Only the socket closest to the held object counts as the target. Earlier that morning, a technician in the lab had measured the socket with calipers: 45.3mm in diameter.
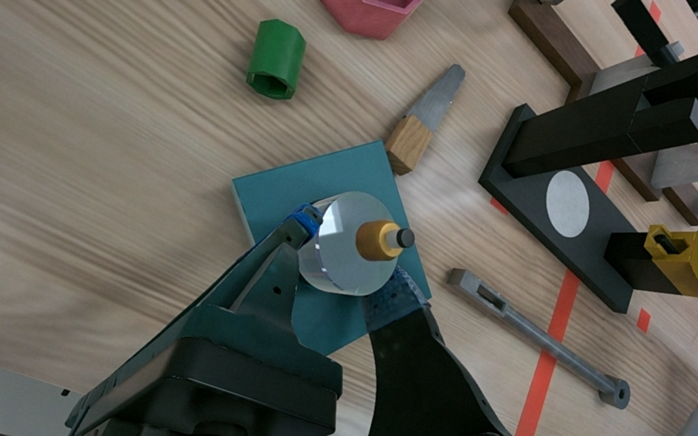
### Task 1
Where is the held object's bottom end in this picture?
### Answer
(334, 244)
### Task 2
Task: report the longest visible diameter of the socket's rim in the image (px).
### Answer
93 px
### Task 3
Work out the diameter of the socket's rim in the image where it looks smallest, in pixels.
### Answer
87 px
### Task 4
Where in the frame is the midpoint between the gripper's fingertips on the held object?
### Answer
(347, 233)
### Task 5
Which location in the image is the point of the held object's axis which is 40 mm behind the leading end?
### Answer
(392, 239)
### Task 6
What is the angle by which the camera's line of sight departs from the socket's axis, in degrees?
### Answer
20°
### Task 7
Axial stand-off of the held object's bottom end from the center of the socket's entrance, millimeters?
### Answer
5.4 mm
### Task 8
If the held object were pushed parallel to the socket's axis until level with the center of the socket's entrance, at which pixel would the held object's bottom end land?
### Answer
(330, 244)
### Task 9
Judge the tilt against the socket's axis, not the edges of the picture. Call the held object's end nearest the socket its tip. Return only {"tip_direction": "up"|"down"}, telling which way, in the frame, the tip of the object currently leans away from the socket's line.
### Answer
{"tip_direction": "down"}
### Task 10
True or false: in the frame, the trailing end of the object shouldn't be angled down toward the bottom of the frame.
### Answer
False
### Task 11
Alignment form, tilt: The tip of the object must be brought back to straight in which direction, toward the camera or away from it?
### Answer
The tip must be brought back 12° away from the camera.
